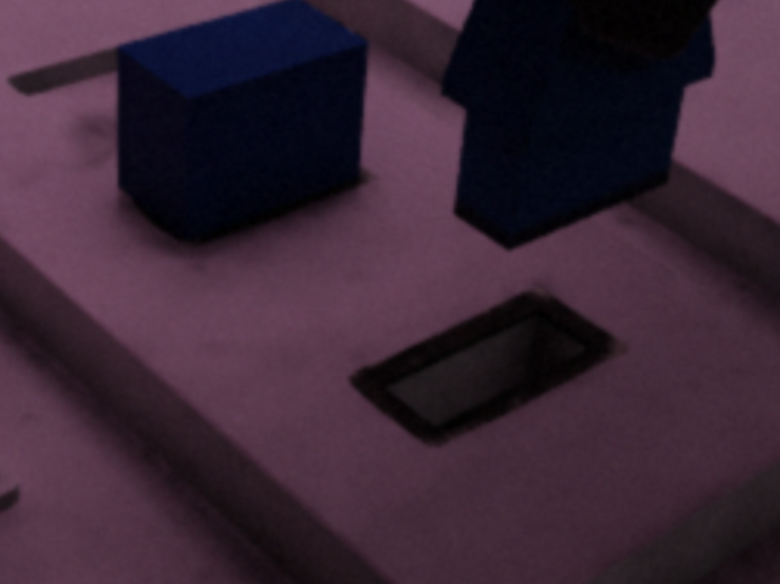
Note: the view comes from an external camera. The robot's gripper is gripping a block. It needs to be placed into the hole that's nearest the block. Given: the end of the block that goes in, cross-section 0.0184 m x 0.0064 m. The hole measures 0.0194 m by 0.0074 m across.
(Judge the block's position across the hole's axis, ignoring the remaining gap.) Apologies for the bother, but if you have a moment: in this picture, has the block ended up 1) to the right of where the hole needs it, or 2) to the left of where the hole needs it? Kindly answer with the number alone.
1
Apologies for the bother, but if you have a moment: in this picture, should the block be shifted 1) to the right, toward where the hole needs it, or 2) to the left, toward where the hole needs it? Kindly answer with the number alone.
2
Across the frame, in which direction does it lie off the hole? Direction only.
right
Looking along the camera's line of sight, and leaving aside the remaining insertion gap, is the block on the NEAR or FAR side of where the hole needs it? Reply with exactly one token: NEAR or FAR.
NEAR
